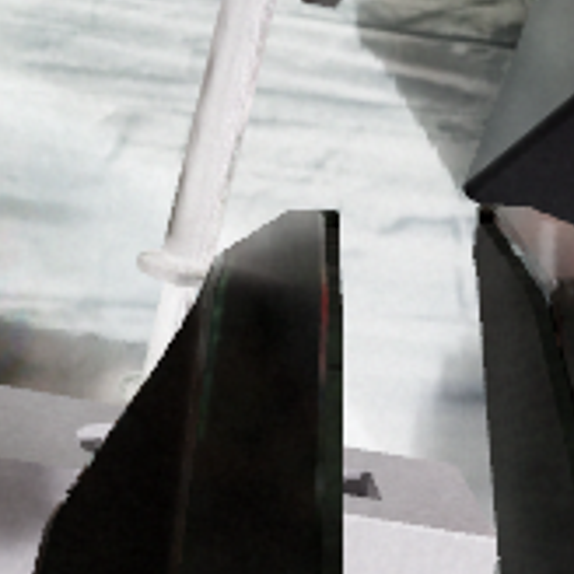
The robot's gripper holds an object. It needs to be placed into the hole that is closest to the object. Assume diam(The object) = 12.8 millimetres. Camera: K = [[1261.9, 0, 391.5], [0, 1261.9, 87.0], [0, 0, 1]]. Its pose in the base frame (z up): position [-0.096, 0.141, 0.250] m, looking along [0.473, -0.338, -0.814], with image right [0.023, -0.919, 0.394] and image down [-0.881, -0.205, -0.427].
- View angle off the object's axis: 70°
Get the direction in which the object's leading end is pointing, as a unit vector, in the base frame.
[-0.83, 0.00, -0.56]
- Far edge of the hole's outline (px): (130,425)
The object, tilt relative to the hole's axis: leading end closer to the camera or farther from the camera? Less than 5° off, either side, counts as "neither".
neither
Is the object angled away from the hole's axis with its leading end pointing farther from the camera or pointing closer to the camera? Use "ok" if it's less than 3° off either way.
ok
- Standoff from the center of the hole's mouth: 8 mm
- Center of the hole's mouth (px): (125,443)
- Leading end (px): (153,396)
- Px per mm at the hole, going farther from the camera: 2.7
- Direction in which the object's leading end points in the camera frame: [-0.24, 0.97, 0.07]
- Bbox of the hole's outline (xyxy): [74, 423, 175, 465]
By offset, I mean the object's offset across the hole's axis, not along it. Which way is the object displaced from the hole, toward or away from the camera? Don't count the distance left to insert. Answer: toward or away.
toward
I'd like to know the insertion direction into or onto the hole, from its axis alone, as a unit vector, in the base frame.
[-0.83, 0.00, -0.55]
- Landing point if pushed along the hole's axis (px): (139,455)
